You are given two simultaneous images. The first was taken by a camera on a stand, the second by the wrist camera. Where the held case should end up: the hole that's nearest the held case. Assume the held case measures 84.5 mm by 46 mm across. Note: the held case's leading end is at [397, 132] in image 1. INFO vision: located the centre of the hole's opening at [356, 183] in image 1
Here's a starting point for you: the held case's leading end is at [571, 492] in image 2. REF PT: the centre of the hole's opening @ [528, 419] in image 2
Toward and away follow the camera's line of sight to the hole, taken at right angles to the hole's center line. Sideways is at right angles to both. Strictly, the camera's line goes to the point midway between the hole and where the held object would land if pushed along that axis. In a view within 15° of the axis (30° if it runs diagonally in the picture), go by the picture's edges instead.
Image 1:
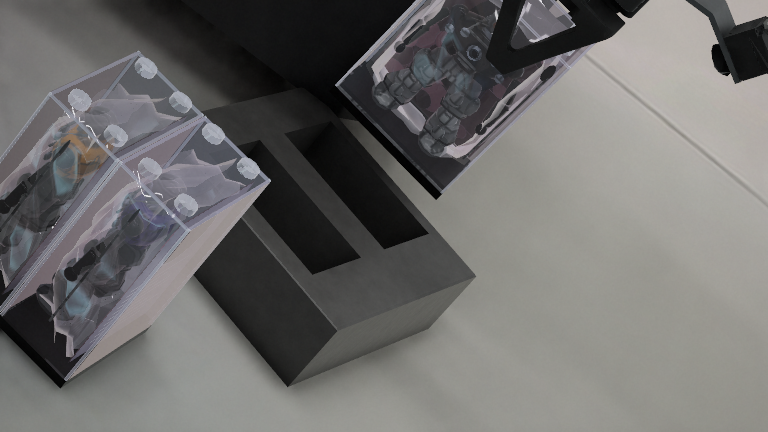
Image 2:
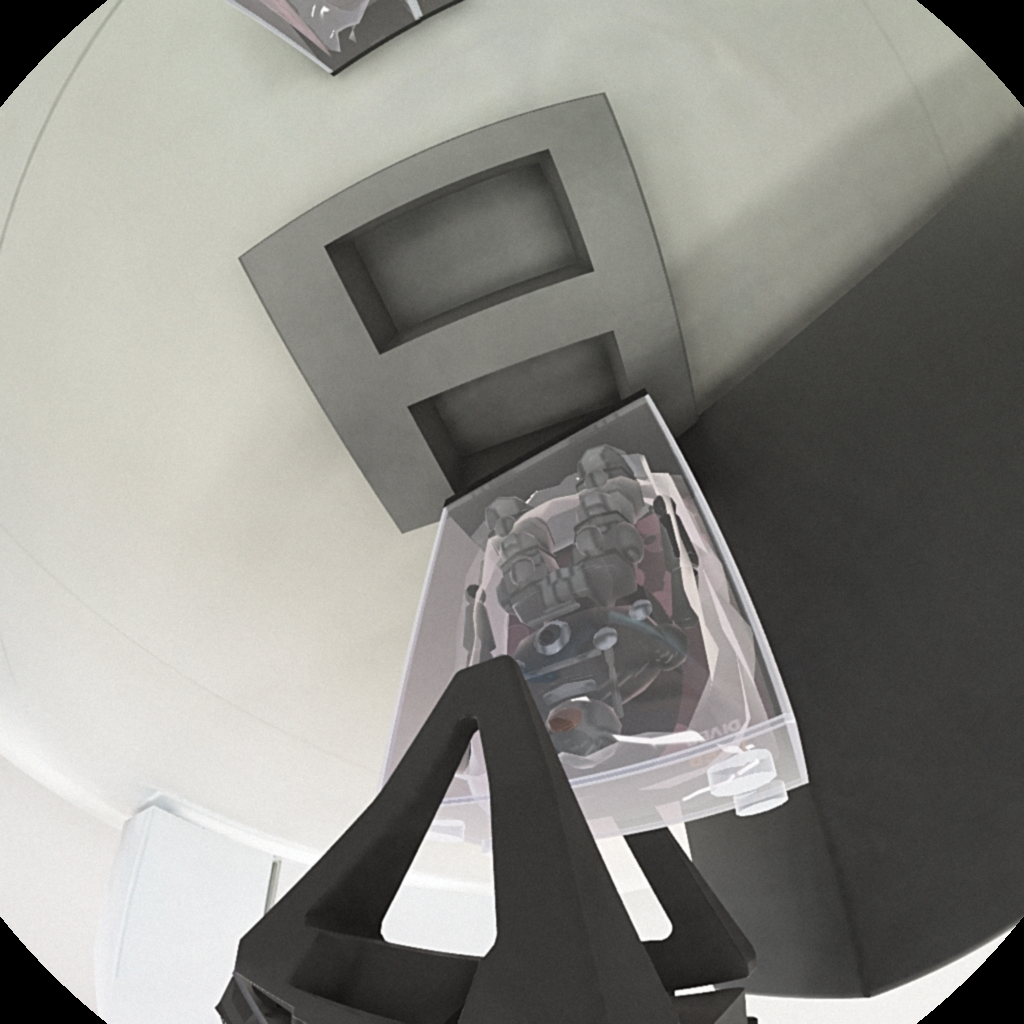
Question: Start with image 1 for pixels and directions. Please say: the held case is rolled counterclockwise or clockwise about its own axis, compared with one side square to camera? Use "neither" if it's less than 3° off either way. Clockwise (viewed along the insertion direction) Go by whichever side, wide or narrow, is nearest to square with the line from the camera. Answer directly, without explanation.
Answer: neither

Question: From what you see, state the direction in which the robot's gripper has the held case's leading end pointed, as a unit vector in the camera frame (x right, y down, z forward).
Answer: [-0.61, 0.60, 0.51]

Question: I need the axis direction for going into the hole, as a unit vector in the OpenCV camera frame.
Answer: [-0.58, 0.66, 0.48]

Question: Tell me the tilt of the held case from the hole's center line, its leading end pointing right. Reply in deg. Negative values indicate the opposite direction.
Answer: -3.6

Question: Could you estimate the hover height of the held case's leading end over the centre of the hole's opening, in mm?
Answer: 30.3 mm

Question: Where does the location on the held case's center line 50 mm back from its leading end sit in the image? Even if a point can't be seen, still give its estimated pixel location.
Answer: [453, 75]

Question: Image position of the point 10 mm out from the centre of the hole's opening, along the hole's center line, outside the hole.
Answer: [367, 171]

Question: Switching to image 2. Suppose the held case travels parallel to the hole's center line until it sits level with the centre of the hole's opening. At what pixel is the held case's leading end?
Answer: [561, 452]

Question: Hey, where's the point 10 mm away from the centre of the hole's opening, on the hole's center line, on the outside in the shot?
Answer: [530, 429]

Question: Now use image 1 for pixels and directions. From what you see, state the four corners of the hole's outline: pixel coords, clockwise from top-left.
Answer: [283, 133], [330, 121], [428, 233], [384, 249]

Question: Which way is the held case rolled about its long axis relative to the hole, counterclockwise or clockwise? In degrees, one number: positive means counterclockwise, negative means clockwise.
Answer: 13.5

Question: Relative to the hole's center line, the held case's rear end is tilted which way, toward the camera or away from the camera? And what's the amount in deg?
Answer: Toward, 2.0°

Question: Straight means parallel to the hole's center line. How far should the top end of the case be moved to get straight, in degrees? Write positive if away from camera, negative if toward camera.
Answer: +2.0°

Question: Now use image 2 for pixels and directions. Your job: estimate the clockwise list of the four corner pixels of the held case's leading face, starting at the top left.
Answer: [445, 499], [644, 387], [694, 485], [512, 572]

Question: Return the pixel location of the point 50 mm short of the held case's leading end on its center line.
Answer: [581, 590]

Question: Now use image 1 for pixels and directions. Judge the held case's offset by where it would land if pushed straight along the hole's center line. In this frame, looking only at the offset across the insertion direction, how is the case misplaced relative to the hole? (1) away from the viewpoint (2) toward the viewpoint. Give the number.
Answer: 1

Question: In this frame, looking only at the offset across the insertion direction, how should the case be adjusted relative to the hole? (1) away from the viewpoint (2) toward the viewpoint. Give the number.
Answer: 2

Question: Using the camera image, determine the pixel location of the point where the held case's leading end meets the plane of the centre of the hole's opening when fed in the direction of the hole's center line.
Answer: [366, 168]
